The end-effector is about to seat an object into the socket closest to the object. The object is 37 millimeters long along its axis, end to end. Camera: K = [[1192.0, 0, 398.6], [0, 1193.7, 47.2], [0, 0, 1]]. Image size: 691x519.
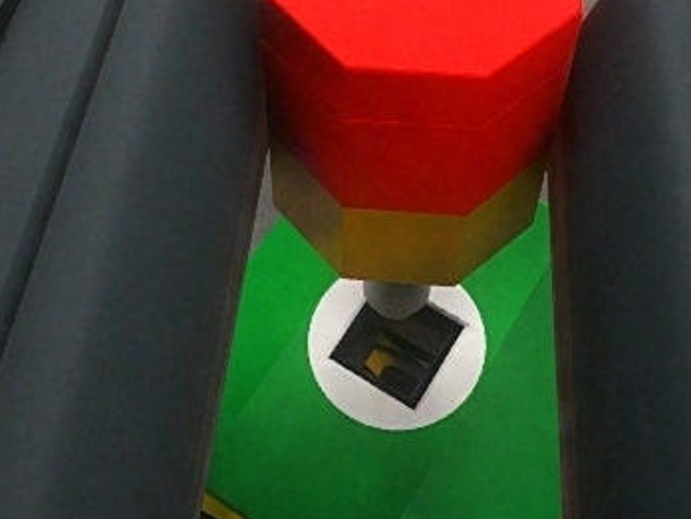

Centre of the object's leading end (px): (395, 298)
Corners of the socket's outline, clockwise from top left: (383, 281), (459, 327), (412, 403), (334, 354)
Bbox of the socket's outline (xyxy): [334, 281, 459, 403]
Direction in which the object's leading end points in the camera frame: [-0.04, 0.64, 0.77]
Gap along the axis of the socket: 0.6 mm
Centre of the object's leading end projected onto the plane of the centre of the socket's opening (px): (395, 302)
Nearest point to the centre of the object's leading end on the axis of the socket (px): (397, 337)

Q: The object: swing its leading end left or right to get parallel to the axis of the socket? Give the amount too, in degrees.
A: Right, 1 degree

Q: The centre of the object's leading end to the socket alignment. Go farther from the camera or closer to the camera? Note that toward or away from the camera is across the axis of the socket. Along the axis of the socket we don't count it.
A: Closer

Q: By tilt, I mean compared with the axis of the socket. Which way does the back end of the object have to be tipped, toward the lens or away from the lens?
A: Toward the lens
